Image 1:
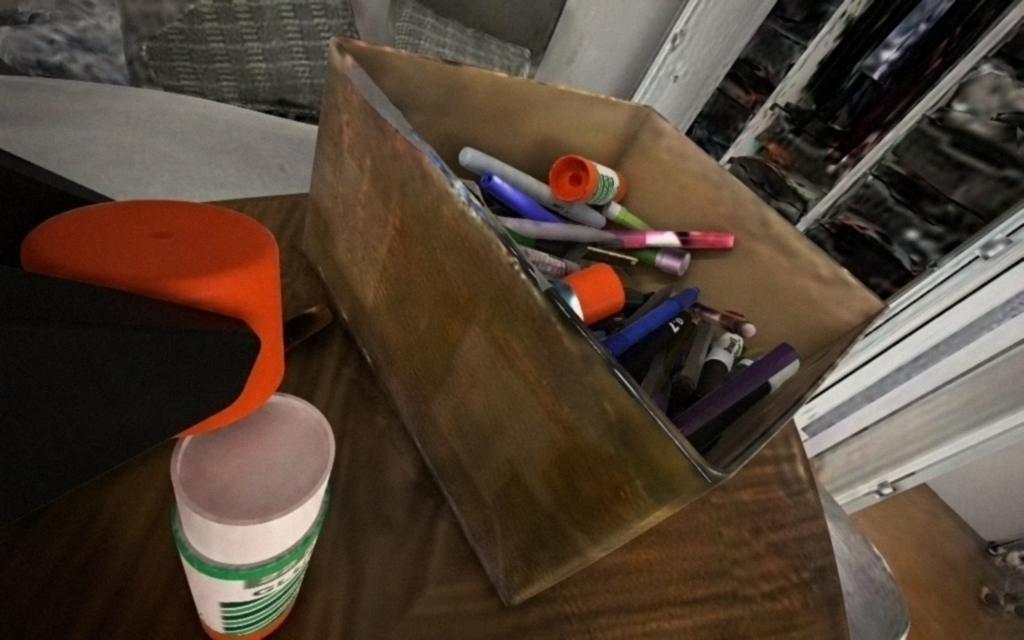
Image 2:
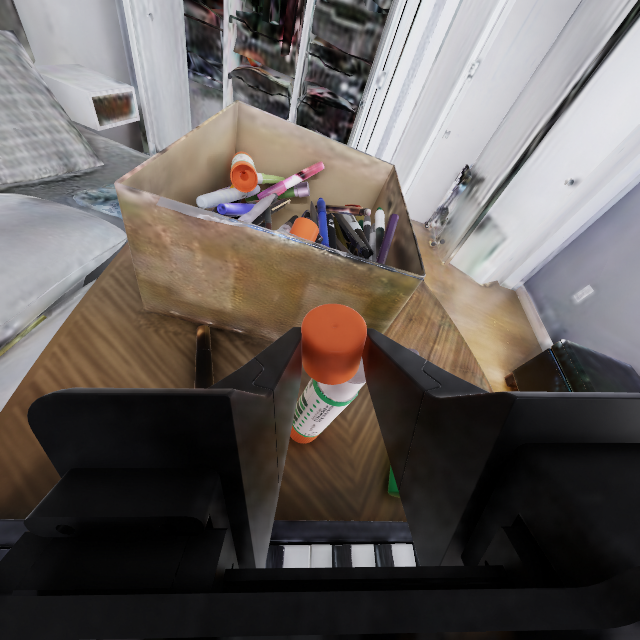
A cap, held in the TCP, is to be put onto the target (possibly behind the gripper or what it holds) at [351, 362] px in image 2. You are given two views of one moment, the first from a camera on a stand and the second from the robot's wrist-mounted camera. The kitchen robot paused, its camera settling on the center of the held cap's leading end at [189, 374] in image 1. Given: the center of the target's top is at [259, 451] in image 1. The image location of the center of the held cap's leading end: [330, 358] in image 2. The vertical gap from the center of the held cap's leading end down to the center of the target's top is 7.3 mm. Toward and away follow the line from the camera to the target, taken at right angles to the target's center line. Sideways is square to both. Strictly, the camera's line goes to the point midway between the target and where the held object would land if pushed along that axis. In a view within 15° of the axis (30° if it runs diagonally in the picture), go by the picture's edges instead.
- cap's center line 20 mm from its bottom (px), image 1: [168, 258]
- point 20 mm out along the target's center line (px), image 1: [263, 383]
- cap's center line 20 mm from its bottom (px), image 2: [333, 330]
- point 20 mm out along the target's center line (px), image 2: [369, 339]
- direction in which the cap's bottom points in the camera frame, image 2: [-0.03, 0.67, 0.75]
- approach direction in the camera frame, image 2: [-0.29, 0.61, 0.73]
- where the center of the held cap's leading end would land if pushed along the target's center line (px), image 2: [325, 366]
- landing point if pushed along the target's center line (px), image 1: [193, 399]

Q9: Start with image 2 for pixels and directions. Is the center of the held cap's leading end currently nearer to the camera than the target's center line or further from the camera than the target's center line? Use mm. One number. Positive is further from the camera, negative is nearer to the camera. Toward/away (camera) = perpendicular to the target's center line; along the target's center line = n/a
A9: -11.2

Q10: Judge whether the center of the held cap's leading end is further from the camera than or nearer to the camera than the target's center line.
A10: nearer

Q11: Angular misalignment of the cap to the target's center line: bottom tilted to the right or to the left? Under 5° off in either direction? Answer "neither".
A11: right

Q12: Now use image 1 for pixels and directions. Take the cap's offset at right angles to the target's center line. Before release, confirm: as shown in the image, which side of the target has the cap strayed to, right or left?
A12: Left

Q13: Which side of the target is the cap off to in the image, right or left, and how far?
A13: Left, 8.7 mm
